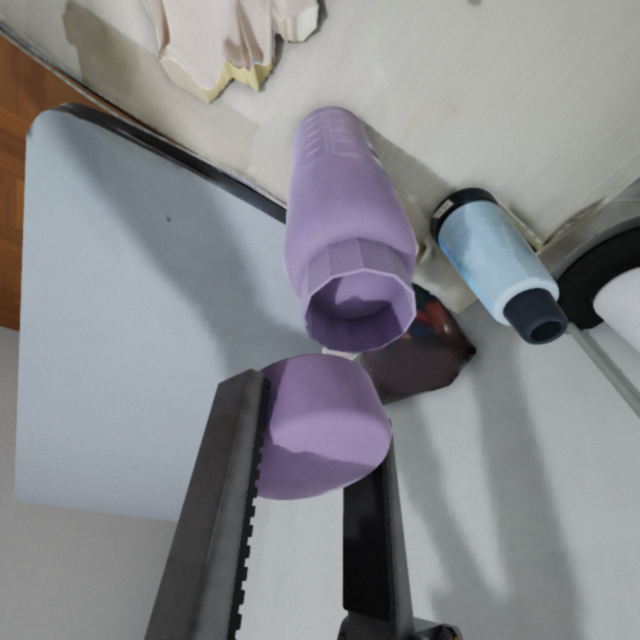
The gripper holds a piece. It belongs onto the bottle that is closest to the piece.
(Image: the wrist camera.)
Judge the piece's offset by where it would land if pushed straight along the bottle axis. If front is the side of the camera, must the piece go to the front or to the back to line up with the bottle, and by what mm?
To the front, 15.2 mm.
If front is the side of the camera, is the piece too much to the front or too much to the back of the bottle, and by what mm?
Too much to the back, 15.2 mm.
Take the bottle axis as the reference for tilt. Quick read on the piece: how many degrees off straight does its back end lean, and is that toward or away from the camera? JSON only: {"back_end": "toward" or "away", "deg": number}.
{"back_end": "toward", "deg": 2}
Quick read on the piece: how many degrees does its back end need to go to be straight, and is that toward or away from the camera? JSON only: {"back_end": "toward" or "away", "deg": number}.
{"back_end": "away", "deg": 2}
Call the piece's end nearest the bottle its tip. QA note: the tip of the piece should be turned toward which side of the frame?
Right
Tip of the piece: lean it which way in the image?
Right
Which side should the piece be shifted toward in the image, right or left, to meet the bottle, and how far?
Right, 25.5 mm
